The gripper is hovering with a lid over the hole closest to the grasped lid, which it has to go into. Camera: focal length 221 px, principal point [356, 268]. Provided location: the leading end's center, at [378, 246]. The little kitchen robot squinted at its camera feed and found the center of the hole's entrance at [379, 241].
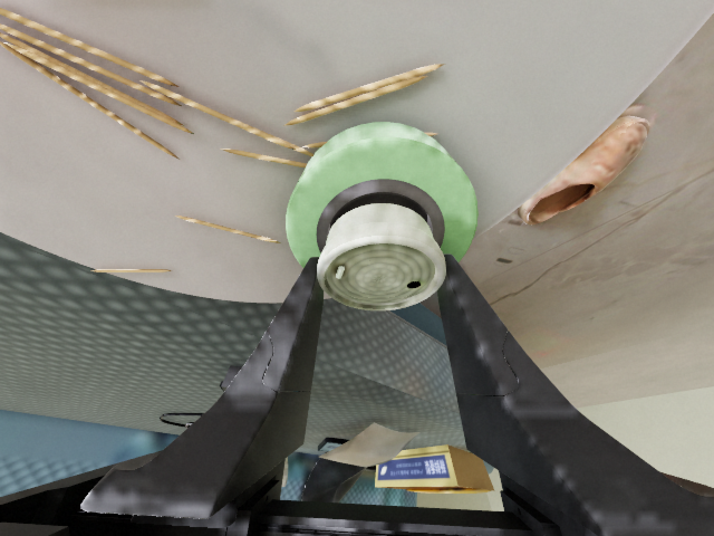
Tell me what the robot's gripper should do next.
Tilt the lid's tail end 8° to the near side, pivoting on its leading end. Shift the lid 5 mm to the far side. Then slide it straight in.
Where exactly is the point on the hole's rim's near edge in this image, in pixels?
[375, 192]
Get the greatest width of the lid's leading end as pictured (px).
105
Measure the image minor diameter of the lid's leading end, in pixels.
73
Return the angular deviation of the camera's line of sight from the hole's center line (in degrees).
37
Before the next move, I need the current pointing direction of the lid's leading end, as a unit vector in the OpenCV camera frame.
[0.03, -0.79, 0.61]
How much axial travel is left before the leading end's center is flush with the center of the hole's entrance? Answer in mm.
9 mm
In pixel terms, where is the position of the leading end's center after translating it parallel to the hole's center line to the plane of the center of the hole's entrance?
[377, 234]
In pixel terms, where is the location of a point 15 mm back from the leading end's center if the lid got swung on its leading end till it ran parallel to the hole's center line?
[380, 269]
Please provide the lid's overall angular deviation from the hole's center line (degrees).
8
